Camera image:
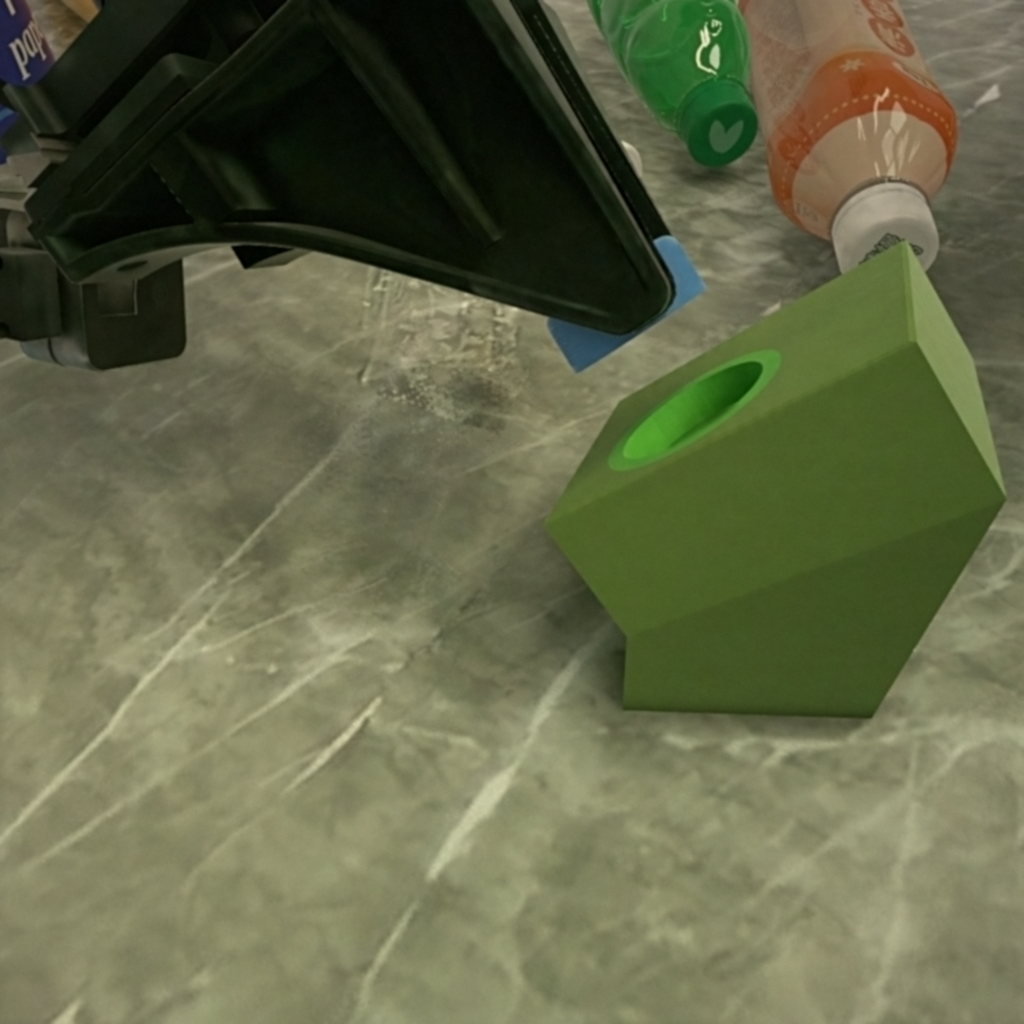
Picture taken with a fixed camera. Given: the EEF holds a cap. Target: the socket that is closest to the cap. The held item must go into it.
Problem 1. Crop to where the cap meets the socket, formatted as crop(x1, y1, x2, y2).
crop(560, 220, 880, 540)
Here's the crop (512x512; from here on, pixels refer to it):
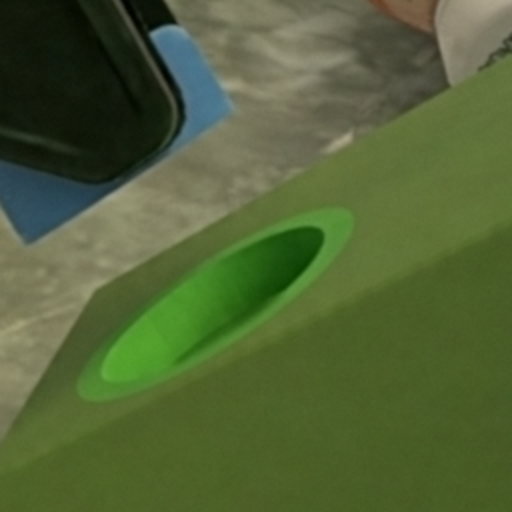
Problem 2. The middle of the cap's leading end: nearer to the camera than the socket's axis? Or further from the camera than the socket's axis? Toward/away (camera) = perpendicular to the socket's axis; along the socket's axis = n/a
further
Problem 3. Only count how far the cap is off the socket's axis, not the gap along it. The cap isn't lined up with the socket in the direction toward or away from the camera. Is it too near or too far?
Too far
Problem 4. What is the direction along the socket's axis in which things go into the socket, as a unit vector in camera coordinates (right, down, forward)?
[0.59, 0.77, 0.24]
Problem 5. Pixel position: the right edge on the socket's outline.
(321, 228)
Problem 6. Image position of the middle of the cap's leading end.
(127, 179)
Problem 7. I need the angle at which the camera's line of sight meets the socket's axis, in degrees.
75
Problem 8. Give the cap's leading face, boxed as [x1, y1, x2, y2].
[25, 109, 234, 246]
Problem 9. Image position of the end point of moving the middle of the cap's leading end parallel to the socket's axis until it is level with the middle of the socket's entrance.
(201, 290)
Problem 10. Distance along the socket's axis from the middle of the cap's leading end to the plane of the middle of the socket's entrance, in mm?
19 mm
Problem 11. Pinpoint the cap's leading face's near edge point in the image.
(130, 181)
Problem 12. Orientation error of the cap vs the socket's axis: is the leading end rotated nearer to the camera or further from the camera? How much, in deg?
7° nearer
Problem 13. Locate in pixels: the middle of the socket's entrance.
(208, 303)
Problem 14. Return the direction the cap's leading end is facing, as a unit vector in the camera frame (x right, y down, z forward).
[0.55, 0.83, 0.12]
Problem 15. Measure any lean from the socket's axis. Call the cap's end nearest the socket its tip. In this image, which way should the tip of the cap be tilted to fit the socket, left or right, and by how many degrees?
Right, 2 degrees
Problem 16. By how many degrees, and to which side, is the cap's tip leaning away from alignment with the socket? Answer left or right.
2 degrees, left
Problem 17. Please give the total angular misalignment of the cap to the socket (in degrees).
8
